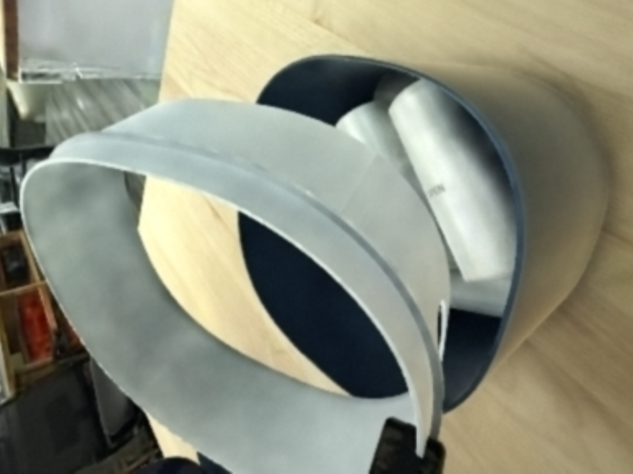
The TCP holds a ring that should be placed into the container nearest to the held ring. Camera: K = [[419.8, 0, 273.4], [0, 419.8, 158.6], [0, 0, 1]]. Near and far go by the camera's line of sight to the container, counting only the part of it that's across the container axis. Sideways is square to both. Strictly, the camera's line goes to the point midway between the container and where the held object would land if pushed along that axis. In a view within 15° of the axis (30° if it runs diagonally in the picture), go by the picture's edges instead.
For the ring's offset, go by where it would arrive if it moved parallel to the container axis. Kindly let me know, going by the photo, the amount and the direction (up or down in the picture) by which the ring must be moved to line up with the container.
Up, 4 mm

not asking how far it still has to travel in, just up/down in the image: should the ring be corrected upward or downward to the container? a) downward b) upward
b

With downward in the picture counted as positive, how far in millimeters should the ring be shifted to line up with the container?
-4 mm

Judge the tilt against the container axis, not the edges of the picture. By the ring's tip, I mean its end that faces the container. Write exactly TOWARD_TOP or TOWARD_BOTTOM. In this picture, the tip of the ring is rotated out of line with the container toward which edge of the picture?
TOWARD_TOP

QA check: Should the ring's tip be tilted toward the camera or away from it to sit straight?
The tip should be tilted 7° toward the camera.

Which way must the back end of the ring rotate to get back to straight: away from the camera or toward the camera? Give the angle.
Away from the camera, 7°

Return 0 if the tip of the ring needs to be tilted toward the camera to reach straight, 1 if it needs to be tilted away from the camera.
0

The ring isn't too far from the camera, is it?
Yes, it is.
